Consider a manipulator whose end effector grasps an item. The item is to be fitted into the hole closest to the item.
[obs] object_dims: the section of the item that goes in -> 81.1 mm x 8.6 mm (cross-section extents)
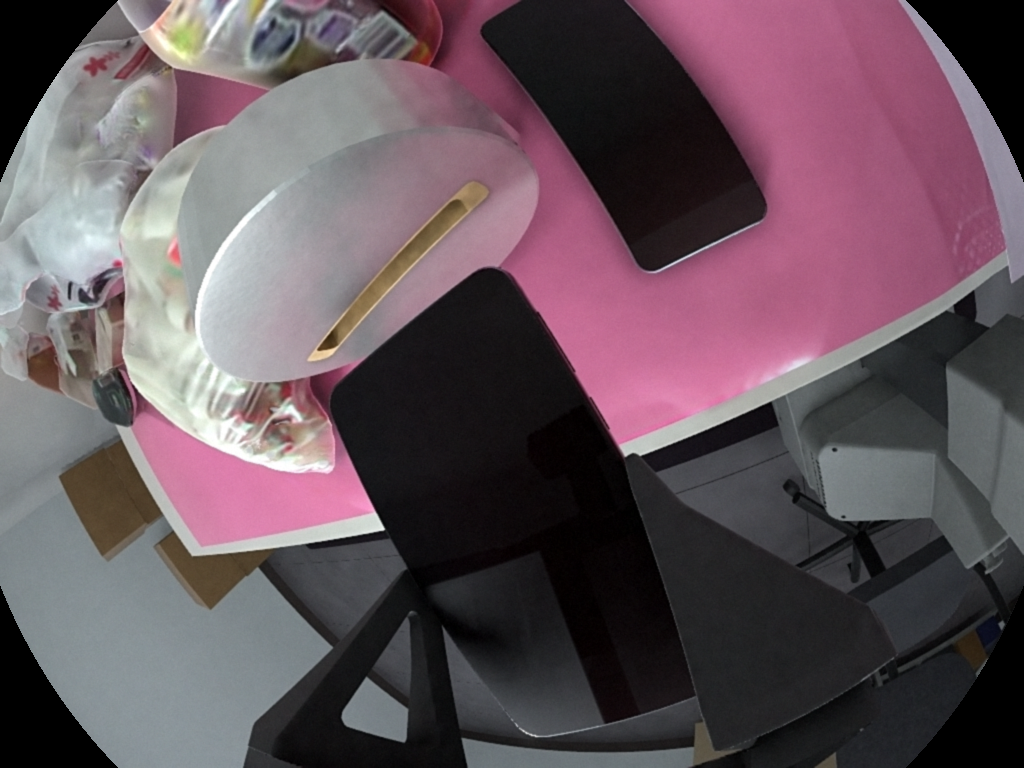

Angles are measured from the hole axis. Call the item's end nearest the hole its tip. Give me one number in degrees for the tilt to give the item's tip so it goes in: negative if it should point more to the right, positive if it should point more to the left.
+3°

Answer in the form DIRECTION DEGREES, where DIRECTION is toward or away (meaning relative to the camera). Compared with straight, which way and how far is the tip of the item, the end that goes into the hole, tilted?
away 6

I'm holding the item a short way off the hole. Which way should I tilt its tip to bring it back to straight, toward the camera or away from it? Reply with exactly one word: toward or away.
toward

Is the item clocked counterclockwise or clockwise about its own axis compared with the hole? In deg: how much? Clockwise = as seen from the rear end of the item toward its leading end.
11 deg clockwise

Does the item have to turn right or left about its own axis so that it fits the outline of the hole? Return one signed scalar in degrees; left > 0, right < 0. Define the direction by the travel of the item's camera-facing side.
11

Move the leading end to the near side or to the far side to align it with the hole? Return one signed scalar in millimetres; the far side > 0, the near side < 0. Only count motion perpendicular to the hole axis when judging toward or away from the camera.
3

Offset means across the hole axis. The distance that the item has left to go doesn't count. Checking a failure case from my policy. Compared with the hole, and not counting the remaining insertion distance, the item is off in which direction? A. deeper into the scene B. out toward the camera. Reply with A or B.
B
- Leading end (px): (402, 331)
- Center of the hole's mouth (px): (381, 284)
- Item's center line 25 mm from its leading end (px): (435, 397)
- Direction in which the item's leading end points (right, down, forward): [-0.49, -0.85, 0.18]

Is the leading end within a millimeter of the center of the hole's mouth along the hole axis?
No
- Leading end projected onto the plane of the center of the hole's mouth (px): (376, 283)
